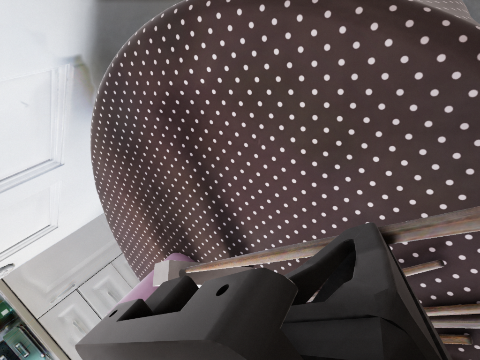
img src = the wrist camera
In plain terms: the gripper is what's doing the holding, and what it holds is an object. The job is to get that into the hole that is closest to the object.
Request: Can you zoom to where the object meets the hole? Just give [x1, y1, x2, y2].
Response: [140, 230, 240, 330]
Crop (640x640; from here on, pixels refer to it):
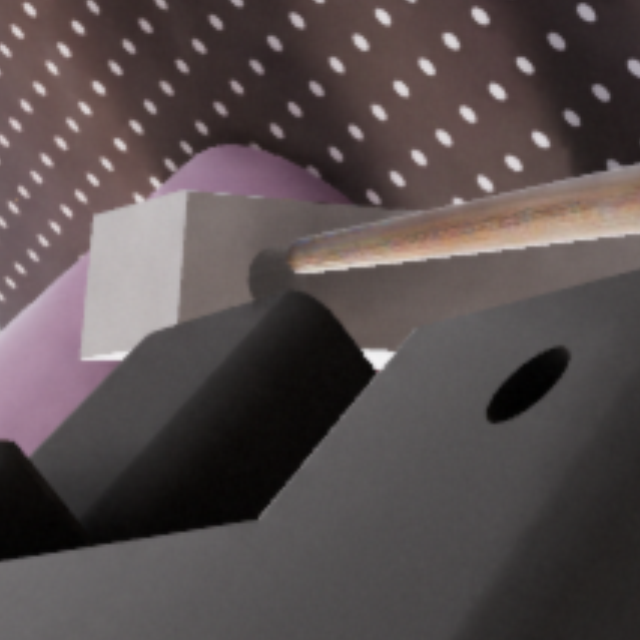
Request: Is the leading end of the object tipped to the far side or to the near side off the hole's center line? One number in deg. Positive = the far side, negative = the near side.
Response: 4
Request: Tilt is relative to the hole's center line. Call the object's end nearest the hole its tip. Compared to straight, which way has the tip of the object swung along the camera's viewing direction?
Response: Away from the camera
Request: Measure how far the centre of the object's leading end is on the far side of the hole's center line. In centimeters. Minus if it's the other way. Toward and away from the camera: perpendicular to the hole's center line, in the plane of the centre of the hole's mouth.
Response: 0.19
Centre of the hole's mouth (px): [277, 278]
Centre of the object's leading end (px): [300, 256]
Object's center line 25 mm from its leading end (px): [383, 241]
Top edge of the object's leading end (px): [297, 238]
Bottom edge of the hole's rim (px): [282, 312]
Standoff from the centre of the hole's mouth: 0.39 cm
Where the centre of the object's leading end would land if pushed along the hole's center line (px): [286, 258]
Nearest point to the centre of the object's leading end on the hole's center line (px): [290, 276]
